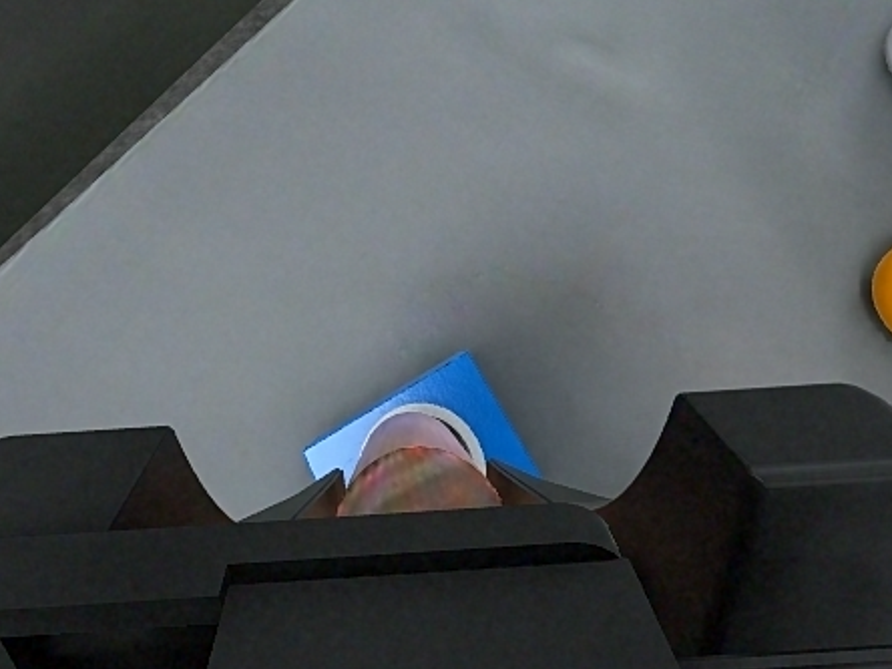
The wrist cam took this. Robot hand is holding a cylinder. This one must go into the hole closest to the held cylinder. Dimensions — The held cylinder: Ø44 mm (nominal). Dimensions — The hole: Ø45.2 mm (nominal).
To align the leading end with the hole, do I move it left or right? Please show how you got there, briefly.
Leading end at (412, 468), hole at (421, 472)
Gap along the axis ≈ 2.0 mm
Pushed straight in, it lands at (412, 467)
Its miss has a component of 9.7 px left
Scale that way ≈ 2.33 px/mm
Offset = 9.7 / 2.33 = 4.2 mm
Answer: right
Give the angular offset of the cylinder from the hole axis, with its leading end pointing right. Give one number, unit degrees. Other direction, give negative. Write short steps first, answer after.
Leading end at (412, 468)
50 mm back along its center line: (416, 499)
If it were straight, that would be at (414, 501)
The difference has a component of 1.5 px right
At about 3.06 px/mm, that's 1.5 / 3.06 = 0.5 mm
Its rear end leans asin(0.5 / 50) = 1° that way, so its leading end points left
Answer: -1
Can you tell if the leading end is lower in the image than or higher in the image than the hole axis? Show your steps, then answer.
Leading end at (412, 468), hole at (421, 472)
Gap along the axis ≈ 2.0 mm
Pushed straight in, it lands at (412, 467)
Its miss has a component of 5.6 px up in the image
Scale that way ≈ 2.64 px/mm
Offset = 5.6 / 2.64 = 2.1 mm
Answer: higher
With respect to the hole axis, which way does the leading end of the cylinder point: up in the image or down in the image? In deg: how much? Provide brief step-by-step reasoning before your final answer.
Leading end at (412, 468)
50 mm back along its center line: (416, 499)
If it were straight, that would be at (414, 501)
The difference has a component of 2.6 px up in the image
At about 3.53 px/mm, that's 2.6 / 3.53 = 0.7 mm
Its rear end leans asin(0.7 / 50) = 1° that way, so its leading end points down in the image
Answer: down, 1 degree
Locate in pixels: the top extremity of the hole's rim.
(420, 415)
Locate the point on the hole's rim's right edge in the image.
(474, 473)
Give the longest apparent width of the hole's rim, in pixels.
120 px
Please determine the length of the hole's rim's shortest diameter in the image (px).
105 px
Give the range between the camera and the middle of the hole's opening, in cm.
23.6 cm
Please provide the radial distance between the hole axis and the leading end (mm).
4.7 mm
